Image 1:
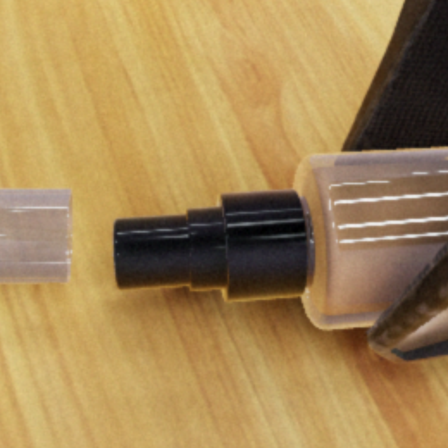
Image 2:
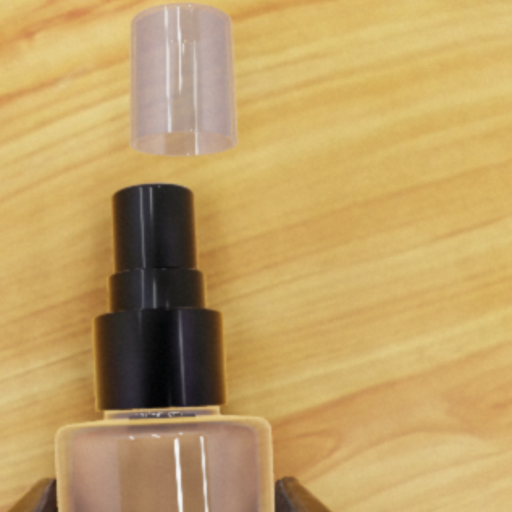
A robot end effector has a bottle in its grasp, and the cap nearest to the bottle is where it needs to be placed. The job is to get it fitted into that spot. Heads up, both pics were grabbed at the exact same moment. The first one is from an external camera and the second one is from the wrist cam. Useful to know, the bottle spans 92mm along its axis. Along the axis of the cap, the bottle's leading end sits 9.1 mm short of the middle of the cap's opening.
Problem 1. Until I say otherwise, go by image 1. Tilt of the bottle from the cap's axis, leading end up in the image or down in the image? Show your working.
Leading end at (115, 254)
50 mm back along its center line: (354, 238)
If it were straight, that would be at (350, 252)
The difference has a component of 14.7 px up in the image
At about 4.7 px/mm, that's 14.7 / 4.7 = 3.1 mm
Its tail end leans asin(3.1 / 50) = 4° that way, so its leading end points down in the image
Answer: down
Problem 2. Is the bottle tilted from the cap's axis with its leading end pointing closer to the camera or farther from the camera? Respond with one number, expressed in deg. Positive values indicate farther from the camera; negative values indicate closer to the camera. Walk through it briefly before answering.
If it were straight, the bottle would be seen about 90° from end-on
It's seen about 87° from end-on
Its tail end leans 90 - 87 = 3° closer to the camera, so its leading end points farther from the camera
Answer: +3
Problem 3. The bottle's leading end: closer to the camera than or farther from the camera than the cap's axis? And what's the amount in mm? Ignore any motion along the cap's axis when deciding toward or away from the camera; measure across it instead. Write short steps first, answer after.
Image 1: leading end at (115, 254), cap at (70, 235)
Image 2: leading end at (152, 192), cap at (183, 144)
Let g be the gap along the axis, d the offset away from image 1's camera, and s the offset downward in image 1
s ≈ 3.8 mm
In image 1 it looks 8.9 mm out along the axis: 1.0 g + 0.05 d = 8.9
In image 2 it looks -5.5 mm across the axis (right is positive): 0.49 d - 0.87 s = -5.5
Solving: g = 9.1 mm, d = -4.5 mm
Answer: 4.5 mm closer
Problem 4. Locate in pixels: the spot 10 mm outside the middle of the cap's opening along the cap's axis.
(119, 235)
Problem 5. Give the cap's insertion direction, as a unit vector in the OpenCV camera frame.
[-0.98, -0.02, -0.20]
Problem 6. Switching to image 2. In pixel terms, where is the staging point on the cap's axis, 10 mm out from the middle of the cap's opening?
(184, 199)
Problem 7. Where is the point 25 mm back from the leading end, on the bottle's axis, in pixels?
(158, 334)
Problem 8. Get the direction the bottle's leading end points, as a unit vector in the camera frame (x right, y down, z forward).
[-0.04, -1.00, 0.07]
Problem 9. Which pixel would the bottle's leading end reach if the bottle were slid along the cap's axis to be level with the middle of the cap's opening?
(151, 142)
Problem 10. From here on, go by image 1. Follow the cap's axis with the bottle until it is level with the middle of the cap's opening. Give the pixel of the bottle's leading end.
(68, 254)
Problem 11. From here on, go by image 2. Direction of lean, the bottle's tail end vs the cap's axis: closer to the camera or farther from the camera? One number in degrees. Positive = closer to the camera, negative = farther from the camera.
+5
